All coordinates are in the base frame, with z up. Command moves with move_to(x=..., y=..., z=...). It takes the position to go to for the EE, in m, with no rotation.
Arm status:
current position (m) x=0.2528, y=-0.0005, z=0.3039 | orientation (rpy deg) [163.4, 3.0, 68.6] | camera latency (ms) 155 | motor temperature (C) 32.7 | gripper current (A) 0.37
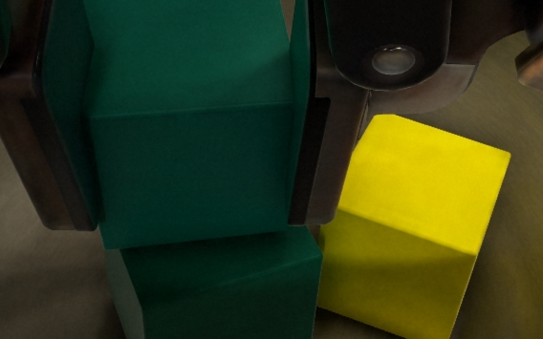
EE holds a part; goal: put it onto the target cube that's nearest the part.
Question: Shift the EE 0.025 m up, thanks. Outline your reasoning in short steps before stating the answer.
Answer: Now at x=0.2528, y=-0.0005, z=0.3039
Move by x=0.0000, y=0.0000, z=0.0250
x: 0.2528 + 0.0000 = 0.2528
y: -0.0005 + 0.0000 = -0.0005
z: 0.3039 + 0.0250 = 0.3289
Final answer: move_to(x=0.2528, y=-0.0005, z=0.3289)

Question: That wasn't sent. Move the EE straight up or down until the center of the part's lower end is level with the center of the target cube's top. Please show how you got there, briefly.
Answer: Now at x=0.2528, y=-0.0005, z=0.3039
Move by x=0.0000, y=0.0000, z=-0.0033
x: 0.2528 + 0.0000 = 0.2528
y: -0.0005 + 0.0000 = -0.0005
z: 0.3039 - 0.0033 = 0.3006
Final answer: move_to(x=0.2528, y=-0.0005, z=0.3006)
